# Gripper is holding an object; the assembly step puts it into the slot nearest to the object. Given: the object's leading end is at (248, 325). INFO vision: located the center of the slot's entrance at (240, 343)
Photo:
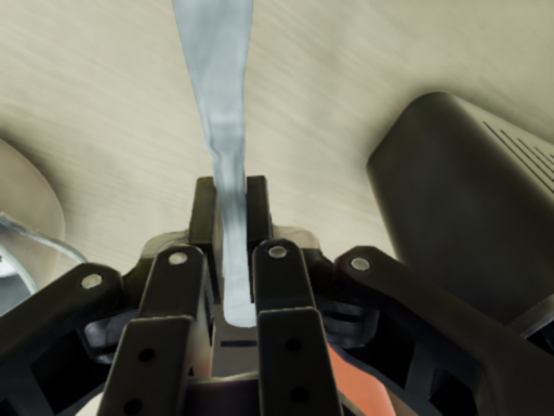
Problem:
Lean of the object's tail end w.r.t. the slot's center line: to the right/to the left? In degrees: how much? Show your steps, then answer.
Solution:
Leading end at (248, 325)
50 mm back along its center line: (241, 262)
If it were straight, that would be at (261, 254)
The difference has a component of 18.2 px to the left
At about 2.58 px/mm, that's 18.2 / 2.58 = 7.1 mm
Its tail end leans asin(7.1 / 50) = 8° that way, so its leading end points to the right
Answer: 8° left
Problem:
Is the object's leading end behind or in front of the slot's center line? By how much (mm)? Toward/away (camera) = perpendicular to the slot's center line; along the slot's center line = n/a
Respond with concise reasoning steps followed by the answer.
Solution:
Leading end at (248, 325), slot at (240, 343)
Gap along the axis ≈ 30.1 mm
Pushed straight in, it lands at (243, 357)
Its miss has a component of 13.1 px toward the viewer
Scale that way ≈ 1.75 px/mm
Offset = 13.1 / 1.75 = 7.5 mm
Answer: 7.5 mm in front
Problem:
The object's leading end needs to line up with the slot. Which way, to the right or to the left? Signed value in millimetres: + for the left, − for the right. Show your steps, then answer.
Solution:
Leading end at (248, 325), slot at (240, 343)
Gap along the axis ≈ 30.1 mm
Pushed straight in, it lands at (243, 357)
Its miss has a component of 4.7 px to the right
Scale that way ≈ 1.9 px/mm
Offset = 4.7 / 1.9 = 2.5 mm
Answer: 2.5
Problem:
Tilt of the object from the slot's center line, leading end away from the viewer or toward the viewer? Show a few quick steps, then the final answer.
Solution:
If it were straight, the object would be seen about 33° from end-on
It's seen about 28° from end-on
Its tail end leans 33 - 28 = 5° toward the viewer, so its leading end points away from the viewer
Answer: away
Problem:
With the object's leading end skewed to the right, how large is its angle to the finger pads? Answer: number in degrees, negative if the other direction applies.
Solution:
1
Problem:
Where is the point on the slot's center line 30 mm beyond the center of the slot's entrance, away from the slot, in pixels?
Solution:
(245, 311)
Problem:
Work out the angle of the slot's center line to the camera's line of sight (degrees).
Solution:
30
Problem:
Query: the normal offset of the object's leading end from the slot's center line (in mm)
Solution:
7.8
